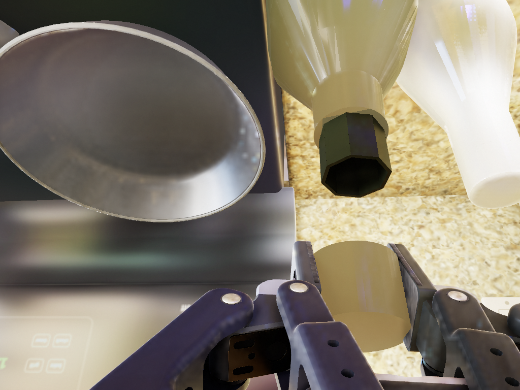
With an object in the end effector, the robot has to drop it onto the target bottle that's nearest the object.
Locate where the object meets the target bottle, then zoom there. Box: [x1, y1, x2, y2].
[240, 140, 490, 390]
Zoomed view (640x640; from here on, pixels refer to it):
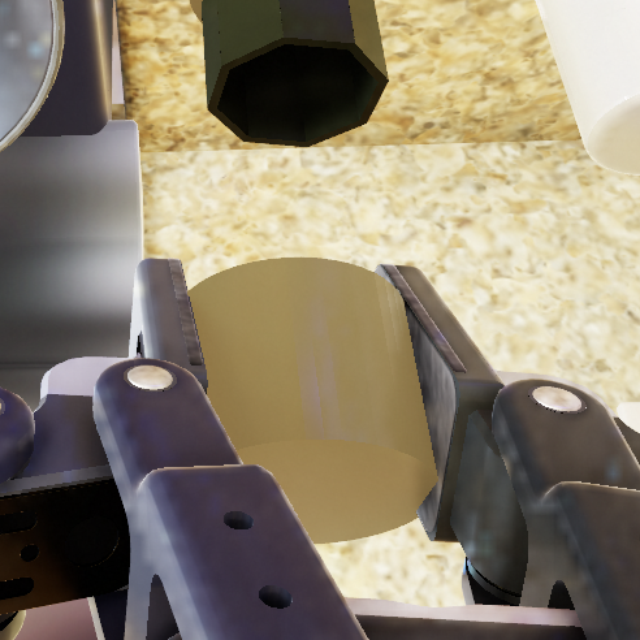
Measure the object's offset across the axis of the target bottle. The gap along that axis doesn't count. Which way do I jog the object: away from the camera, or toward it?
toward
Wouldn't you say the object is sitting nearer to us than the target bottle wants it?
No
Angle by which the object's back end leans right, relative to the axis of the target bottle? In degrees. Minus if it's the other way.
+1
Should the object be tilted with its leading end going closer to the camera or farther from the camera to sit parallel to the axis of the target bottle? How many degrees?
4° closer
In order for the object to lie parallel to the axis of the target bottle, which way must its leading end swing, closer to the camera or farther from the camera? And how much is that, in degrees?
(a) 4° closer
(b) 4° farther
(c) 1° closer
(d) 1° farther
a
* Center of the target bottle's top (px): (295, 95)
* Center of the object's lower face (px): (286, 319)
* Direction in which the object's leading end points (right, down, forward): [0.04, -0.76, 0.65]
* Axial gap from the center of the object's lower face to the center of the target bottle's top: 0.032 m
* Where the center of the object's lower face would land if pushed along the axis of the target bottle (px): (268, 137)
